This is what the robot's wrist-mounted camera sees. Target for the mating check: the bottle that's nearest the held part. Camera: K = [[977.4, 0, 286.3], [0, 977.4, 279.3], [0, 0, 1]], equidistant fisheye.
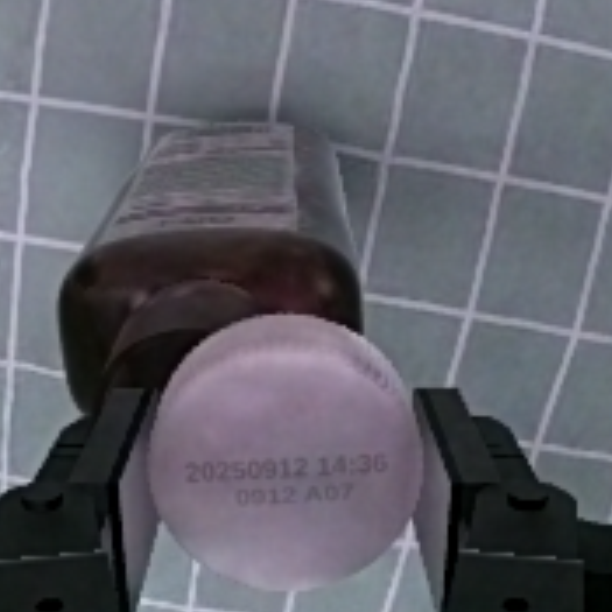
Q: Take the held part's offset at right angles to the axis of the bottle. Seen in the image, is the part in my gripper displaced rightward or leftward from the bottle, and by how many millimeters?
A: Rightward, 15 mm
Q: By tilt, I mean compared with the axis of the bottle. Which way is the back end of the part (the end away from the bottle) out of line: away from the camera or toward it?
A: Toward it
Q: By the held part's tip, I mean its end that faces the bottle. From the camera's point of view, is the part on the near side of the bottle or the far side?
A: The near side.
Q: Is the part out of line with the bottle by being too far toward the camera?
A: Yes
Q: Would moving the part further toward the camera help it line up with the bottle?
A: No
